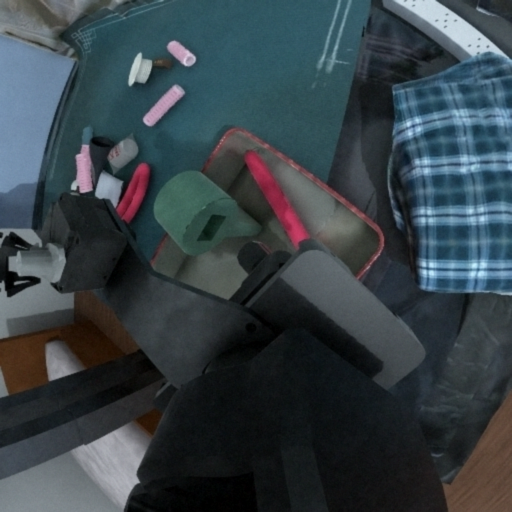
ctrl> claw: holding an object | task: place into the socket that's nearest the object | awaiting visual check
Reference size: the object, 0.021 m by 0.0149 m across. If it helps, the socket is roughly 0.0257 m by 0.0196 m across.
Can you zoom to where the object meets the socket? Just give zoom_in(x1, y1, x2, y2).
zoom_in(170, 180, 270, 280)
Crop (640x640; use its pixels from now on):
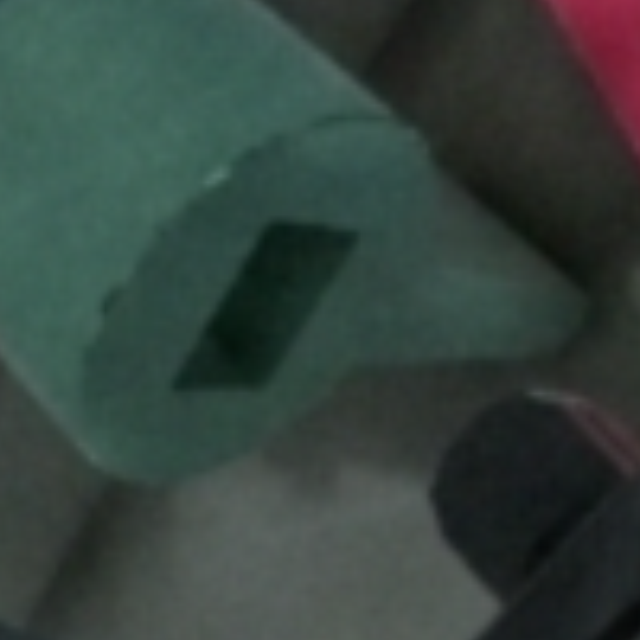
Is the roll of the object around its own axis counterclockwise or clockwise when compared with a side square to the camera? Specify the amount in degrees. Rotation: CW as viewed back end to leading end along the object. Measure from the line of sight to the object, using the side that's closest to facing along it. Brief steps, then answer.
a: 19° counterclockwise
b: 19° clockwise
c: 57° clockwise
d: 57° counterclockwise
Across its leading end, its midline runs from (451, 476) to (528, 388)
Square to the camera, that would run from (444, 473) to (534, 392)
So it's rolled about 19° counterclockwise
=> a
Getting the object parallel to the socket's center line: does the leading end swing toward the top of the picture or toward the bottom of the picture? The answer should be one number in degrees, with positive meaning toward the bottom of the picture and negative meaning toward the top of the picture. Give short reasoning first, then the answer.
Leading end at (489, 432)
10 mm back along its center line: (544, 493)
If it were straight, that would be at (548, 487)
The difference has a component of 6.8 px toward the bottom of the picture
At about 8.68 px/mm, that's 6.8 / 8.68 = 0.8 mm
Its back end leans asin(0.8 / 10) = 5° that way, so its leading end points toward the top of the picture
=> 5
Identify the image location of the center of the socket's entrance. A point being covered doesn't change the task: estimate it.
(267, 309)
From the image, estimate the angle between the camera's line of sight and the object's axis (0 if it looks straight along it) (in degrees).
69°
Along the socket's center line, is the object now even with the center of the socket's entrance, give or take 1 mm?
No
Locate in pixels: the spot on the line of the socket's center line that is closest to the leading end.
(445, 481)
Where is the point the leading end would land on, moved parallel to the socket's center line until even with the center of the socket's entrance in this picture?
(308, 263)
